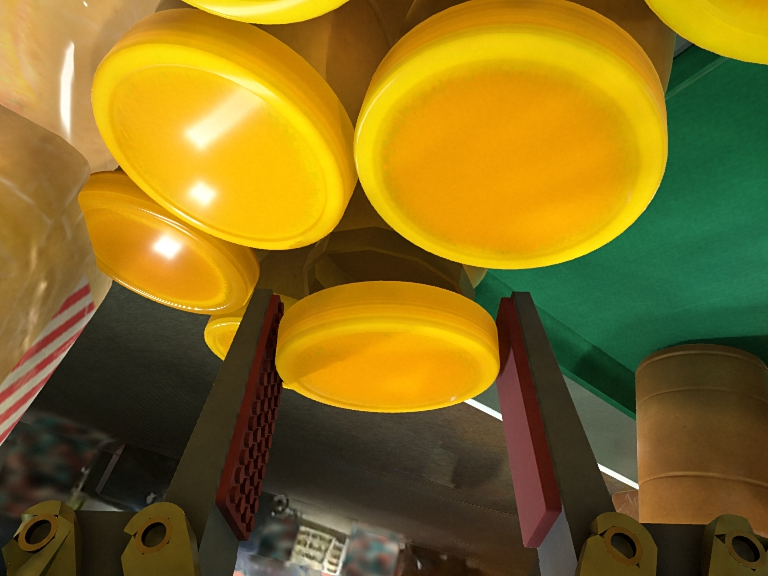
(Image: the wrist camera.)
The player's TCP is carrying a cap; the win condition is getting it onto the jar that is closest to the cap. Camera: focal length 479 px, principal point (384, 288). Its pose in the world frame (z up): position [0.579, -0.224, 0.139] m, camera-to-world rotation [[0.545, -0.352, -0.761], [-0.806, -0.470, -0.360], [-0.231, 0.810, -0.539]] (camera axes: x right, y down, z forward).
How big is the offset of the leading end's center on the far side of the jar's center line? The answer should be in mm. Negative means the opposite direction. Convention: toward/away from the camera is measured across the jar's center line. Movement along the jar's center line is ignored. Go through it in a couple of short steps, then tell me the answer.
Leading end at (387, 341), jar at (384, 302)
Gap along the axis ≈ 15.6 mm
Pushed straight on, it lands at (399, 294)
Its miss has a component of 11.8 px toward the camera
Scale that way ≈ 1.77 px/mm
Offset = 11.8 / 1.77 = 6.7 mm
Answer: -6.7
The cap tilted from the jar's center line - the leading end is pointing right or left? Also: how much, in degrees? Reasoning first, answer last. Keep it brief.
Leading end at (387, 341)
10 mm back along its center line: (387, 375)
If it were straight, that would be at (379, 374)
The difference has a component of 8.0 px right
At about 3.82 px/mm, that's 8.0 / 3.82 = 2.1 mm
Its tail end leans asin(2.1 / 10) = 12° that way, so its leading end points left
Answer: left, 12 degrees
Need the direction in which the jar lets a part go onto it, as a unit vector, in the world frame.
[0.00, 0.00, -1.00]
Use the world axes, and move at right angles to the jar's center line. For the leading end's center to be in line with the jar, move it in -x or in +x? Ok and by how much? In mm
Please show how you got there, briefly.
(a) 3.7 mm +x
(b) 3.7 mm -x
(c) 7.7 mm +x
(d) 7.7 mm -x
Move right ≈ -3.8 mm, along [0.45, -0.89, 0.00]
Move away from the camera ≈ 6.7 mm, along [-0.89, -0.45, 0.00]
x: -3.8 × 0.45 + 6.7 × -0.89 = -7.7 mm
Answer: d
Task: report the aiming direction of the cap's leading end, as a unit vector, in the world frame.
[-0.12, 0.18, -0.98]
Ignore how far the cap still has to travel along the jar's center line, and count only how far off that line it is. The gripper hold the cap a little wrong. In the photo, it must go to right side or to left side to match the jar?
Left side
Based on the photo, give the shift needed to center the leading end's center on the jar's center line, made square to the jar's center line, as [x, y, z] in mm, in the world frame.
[-7.7, 0.4, 0.0]
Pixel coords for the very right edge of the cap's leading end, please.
(492, 349)
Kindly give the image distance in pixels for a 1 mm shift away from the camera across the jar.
1.7
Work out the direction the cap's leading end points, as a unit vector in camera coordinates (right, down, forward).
[0.02, -0.83, 0.55]
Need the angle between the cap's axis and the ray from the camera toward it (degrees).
63 degrees
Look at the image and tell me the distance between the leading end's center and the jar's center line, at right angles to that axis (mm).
7.7 mm
